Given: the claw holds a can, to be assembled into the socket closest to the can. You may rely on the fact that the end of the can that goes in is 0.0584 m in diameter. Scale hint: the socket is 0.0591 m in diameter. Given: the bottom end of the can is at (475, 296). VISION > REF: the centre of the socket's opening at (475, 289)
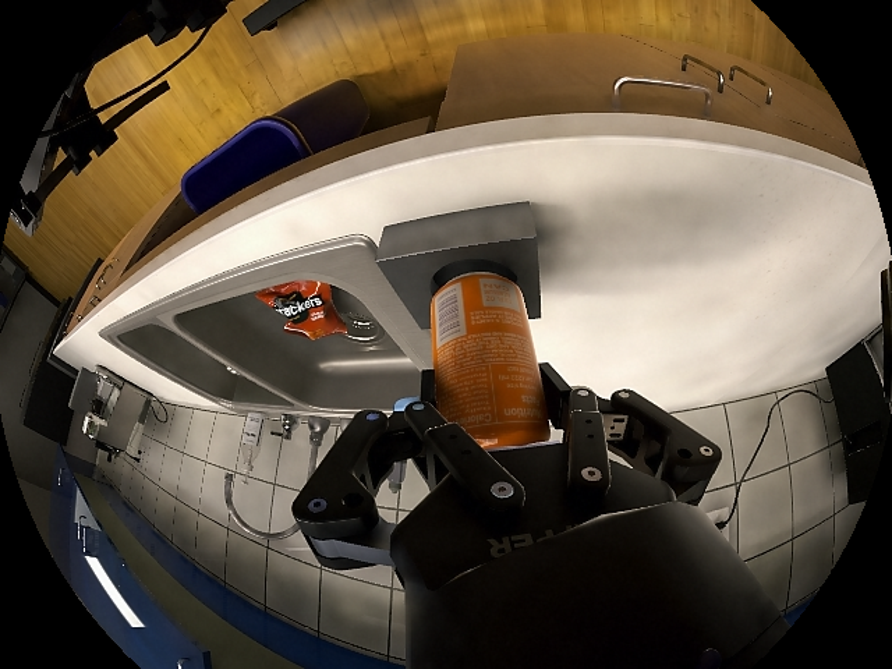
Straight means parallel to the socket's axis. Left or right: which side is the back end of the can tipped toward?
Right
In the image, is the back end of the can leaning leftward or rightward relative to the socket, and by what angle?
Rightward, 7°
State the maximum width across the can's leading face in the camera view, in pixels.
76
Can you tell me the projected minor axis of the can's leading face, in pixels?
46
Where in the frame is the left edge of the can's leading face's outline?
(437, 299)
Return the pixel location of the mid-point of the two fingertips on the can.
(485, 379)
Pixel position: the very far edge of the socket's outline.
(474, 314)
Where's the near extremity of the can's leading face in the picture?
(476, 270)
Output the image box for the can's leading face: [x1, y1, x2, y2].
[437, 270, 513, 317]
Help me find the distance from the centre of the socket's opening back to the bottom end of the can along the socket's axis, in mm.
5
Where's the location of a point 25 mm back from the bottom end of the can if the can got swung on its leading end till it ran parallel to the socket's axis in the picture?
(475, 329)
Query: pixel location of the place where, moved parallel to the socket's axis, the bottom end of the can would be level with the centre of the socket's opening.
(475, 289)
